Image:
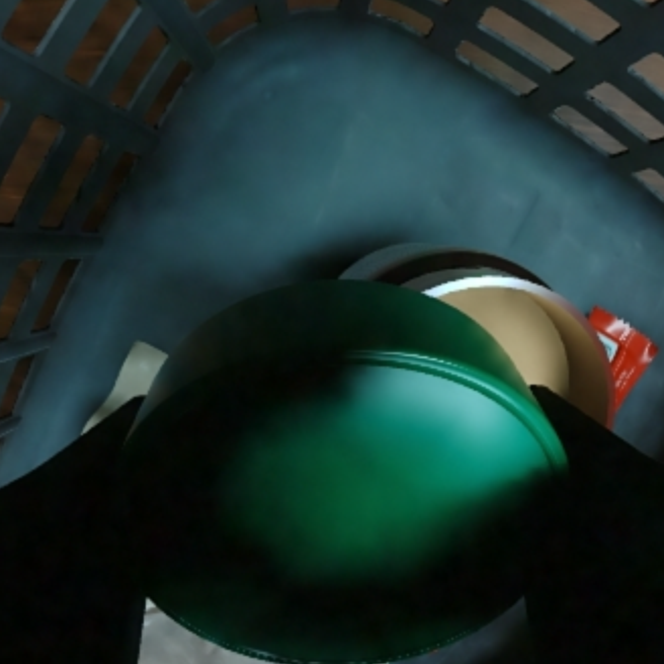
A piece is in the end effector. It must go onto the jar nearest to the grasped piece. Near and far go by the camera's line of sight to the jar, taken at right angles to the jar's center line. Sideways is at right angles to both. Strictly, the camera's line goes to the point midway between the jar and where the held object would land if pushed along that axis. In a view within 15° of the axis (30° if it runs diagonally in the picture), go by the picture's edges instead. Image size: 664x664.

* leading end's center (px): x=337, y=466
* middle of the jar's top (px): x=481, y=429
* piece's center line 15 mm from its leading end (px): x=341, y=528
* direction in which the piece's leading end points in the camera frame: [-0.01, -0.27, 0.96]
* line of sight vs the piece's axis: 39 degrees
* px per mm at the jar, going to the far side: 4.6
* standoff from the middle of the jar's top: 10.4 mm
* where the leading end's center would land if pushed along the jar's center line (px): x=335, y=442
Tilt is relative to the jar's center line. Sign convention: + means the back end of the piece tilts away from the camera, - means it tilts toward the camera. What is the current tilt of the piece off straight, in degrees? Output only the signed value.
+13
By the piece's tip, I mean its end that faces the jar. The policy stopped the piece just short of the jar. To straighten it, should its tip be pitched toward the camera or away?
Its tip should be pitched away from the camera.
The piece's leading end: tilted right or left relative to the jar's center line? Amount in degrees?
5 degrees right
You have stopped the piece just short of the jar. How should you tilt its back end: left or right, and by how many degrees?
Right, 5°
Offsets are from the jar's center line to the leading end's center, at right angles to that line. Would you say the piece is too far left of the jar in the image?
Yes
